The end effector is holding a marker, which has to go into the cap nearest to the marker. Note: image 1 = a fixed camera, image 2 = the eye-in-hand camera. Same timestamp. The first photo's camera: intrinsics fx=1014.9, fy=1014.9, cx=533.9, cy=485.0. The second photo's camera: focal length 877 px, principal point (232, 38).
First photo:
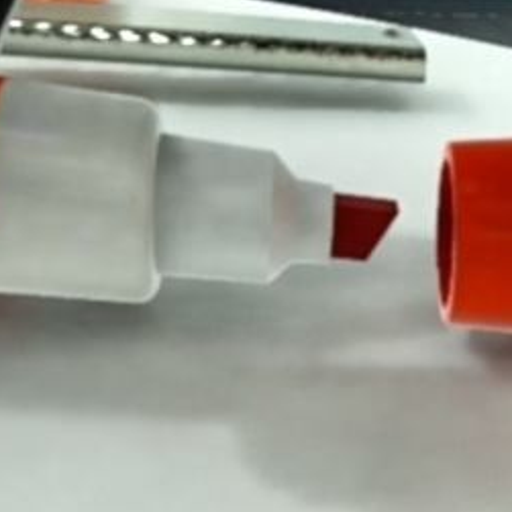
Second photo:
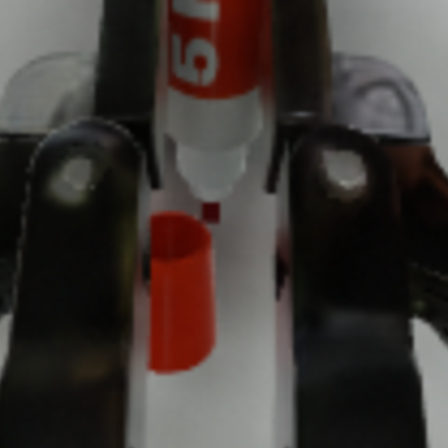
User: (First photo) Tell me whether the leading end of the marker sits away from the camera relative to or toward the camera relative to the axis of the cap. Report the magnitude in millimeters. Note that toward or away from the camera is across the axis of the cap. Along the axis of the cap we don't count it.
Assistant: Away, 7 mm

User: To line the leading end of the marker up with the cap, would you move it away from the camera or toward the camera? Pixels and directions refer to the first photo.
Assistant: Toward

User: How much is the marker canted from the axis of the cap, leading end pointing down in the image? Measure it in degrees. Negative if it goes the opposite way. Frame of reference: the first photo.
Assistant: +5

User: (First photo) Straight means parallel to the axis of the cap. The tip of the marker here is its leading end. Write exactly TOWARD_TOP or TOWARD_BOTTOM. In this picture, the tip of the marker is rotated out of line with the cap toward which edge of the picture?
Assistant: TOWARD_BOTTOM

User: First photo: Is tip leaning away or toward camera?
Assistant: away

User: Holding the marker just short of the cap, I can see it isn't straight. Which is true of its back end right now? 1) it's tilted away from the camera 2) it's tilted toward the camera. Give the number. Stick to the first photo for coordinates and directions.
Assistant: 2

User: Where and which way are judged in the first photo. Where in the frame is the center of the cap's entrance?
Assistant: (445, 234)

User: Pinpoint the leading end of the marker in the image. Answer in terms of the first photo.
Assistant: (396, 222)

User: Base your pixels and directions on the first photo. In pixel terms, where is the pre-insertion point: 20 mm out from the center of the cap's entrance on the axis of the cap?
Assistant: (191, 226)

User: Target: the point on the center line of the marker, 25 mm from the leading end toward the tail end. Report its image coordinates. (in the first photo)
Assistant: (91, 186)

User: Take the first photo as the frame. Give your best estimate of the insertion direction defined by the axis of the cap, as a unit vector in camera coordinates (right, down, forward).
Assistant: [0.98, -0.02, 0.20]

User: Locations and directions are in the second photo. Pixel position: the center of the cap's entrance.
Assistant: (169, 237)

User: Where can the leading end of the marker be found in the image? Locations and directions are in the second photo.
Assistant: (210, 216)

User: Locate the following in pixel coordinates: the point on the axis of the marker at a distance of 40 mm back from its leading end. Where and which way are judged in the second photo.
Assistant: (214, 20)

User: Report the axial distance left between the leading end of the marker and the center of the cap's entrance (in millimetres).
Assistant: 3 mm

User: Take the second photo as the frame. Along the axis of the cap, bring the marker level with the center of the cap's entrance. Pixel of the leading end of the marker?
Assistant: (210, 232)

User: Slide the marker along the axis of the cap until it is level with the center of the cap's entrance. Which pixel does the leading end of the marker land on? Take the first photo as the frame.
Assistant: (435, 223)
